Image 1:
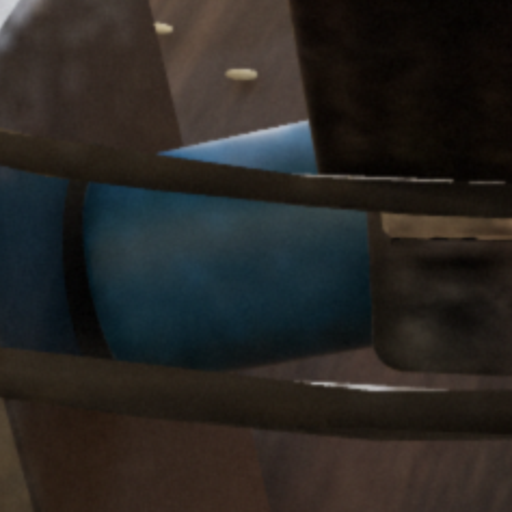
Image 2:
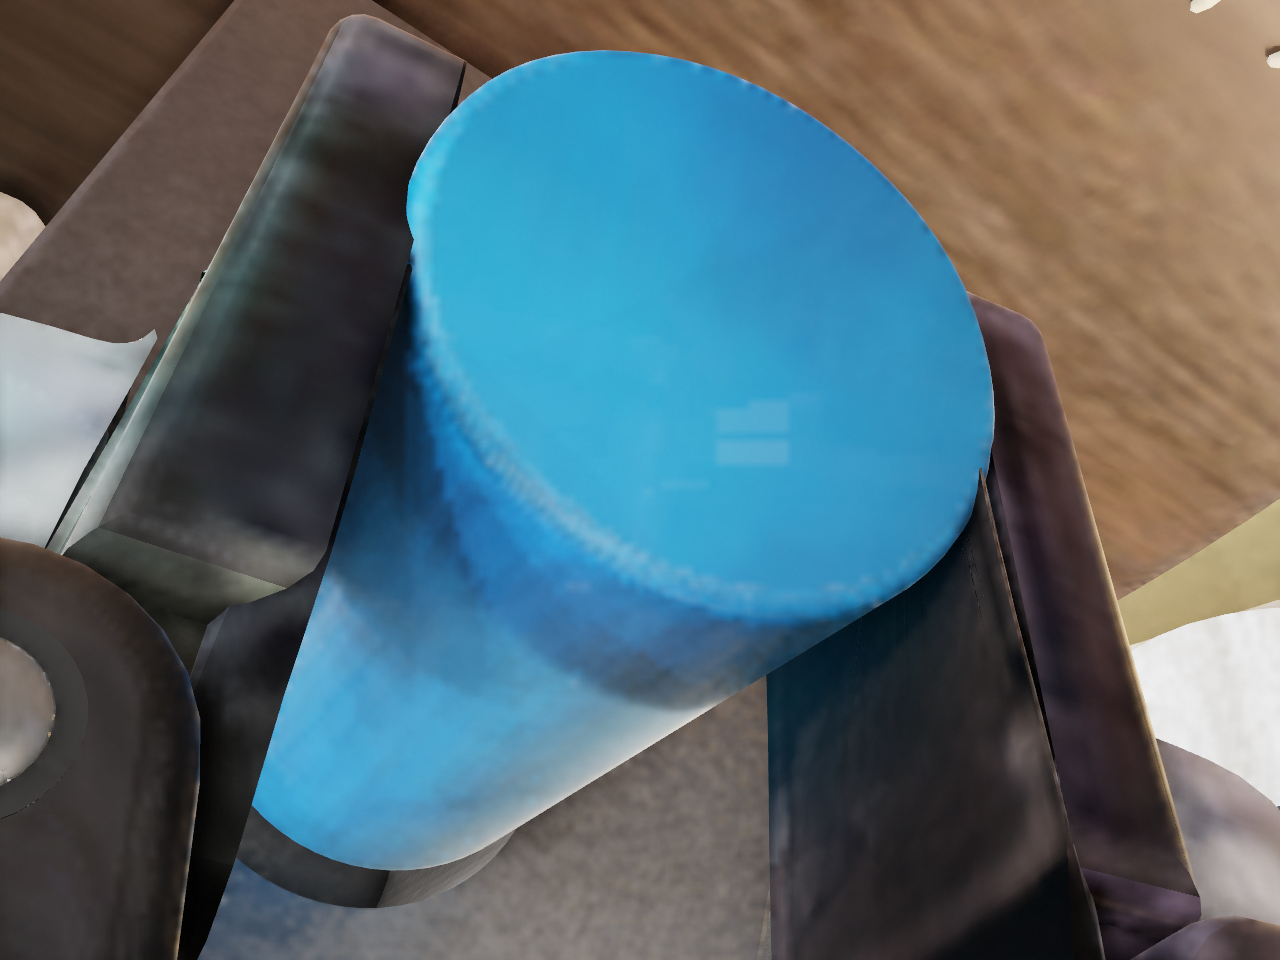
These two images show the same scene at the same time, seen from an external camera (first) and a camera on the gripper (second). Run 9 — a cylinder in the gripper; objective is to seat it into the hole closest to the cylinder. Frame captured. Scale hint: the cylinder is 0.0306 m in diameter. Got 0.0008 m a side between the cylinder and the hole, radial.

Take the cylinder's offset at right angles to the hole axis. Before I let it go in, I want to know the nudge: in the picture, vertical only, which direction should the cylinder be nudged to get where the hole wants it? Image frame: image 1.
Up
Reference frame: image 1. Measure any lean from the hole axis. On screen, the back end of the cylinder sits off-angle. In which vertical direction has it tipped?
Up
